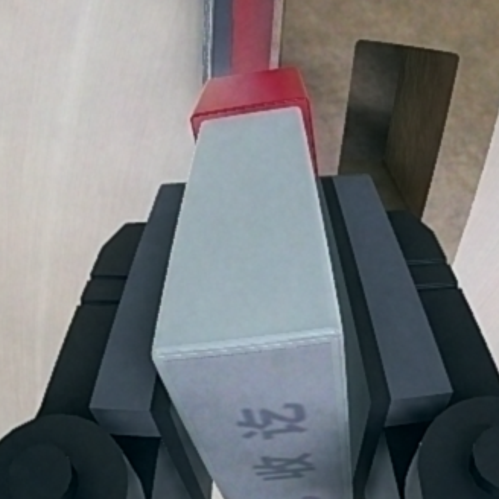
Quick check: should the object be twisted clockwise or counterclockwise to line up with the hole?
clockwise
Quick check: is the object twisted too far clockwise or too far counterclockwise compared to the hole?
counterclockwise
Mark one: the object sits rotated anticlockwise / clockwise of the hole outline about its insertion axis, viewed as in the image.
anticlockwise
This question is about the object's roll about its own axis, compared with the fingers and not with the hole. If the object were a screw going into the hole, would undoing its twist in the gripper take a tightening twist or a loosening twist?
It would take a tightening twist of 6 degrees.
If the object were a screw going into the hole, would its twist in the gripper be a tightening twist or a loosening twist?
It would be a loosening twist of 6 degrees.
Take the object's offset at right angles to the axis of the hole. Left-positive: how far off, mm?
25.7 mm
